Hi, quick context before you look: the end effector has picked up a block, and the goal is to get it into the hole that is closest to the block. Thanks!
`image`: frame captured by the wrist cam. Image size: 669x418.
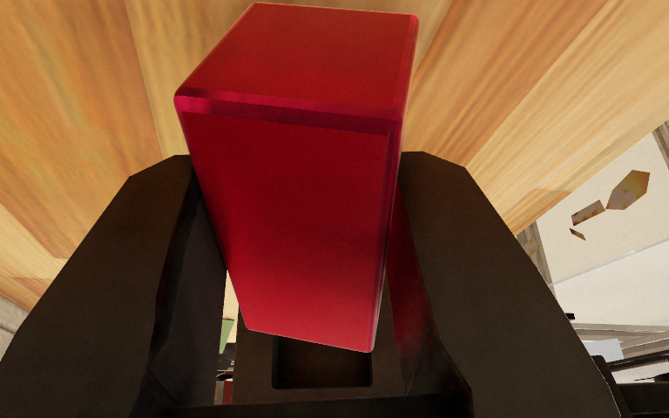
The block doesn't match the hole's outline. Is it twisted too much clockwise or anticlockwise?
clockwise

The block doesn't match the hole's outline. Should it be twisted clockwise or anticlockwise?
anticlockwise

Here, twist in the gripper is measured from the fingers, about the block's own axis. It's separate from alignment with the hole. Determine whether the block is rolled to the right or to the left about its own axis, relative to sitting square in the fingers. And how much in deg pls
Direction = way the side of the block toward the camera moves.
Left, 14.6°

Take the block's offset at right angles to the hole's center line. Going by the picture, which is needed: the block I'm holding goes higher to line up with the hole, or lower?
lower

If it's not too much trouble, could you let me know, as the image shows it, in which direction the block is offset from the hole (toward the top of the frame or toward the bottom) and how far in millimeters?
Toward the top of the frame, 4.0 mm

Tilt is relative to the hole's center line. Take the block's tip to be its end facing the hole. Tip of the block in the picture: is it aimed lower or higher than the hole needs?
lower

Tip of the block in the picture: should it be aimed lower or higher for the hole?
higher

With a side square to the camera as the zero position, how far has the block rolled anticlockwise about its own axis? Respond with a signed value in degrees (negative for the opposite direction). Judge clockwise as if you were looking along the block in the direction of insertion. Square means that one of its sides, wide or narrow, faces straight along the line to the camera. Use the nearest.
-15.4

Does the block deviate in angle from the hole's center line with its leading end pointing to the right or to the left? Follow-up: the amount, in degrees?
Left, 0.5°
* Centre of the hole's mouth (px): [321, 331]
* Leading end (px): [323, 285]
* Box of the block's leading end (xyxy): [244, 228, 389, 356]
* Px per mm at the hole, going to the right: 3.2
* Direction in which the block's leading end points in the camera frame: [0.01, 0.68, 0.73]
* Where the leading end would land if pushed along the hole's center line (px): [327, 318]
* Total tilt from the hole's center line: 15.4°
